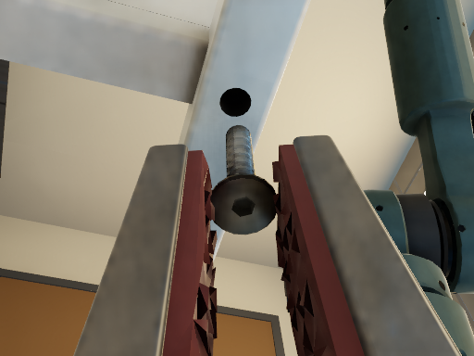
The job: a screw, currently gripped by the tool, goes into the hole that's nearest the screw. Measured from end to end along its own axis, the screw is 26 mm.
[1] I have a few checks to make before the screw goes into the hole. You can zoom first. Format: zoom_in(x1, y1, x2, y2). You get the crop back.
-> zoom_in(120, 40, 350, 270)
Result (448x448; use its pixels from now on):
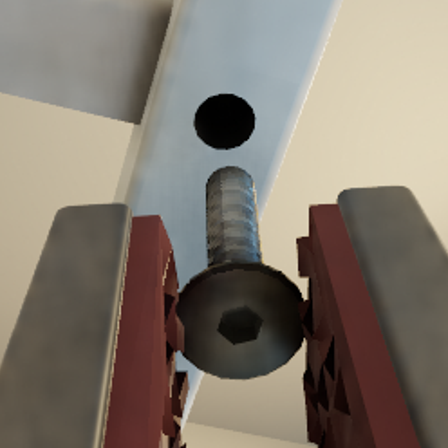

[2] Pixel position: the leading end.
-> (229, 186)

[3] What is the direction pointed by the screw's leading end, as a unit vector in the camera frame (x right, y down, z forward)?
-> [-0.03, -0.48, 0.88]

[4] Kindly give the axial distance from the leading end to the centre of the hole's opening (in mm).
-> 9

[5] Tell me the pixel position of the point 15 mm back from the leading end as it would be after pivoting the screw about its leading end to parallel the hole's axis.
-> (238, 273)

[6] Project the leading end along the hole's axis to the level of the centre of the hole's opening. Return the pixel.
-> (225, 145)

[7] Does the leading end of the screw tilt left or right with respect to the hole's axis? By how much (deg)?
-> 0.7° right

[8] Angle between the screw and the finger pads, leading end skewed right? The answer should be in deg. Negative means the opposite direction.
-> 0.5

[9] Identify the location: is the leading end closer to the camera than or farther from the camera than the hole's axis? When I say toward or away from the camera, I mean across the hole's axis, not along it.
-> Farther

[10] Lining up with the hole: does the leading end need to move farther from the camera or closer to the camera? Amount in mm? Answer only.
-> 3 mm closer

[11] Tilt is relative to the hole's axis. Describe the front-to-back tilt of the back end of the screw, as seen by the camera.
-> Leaning toward the camera
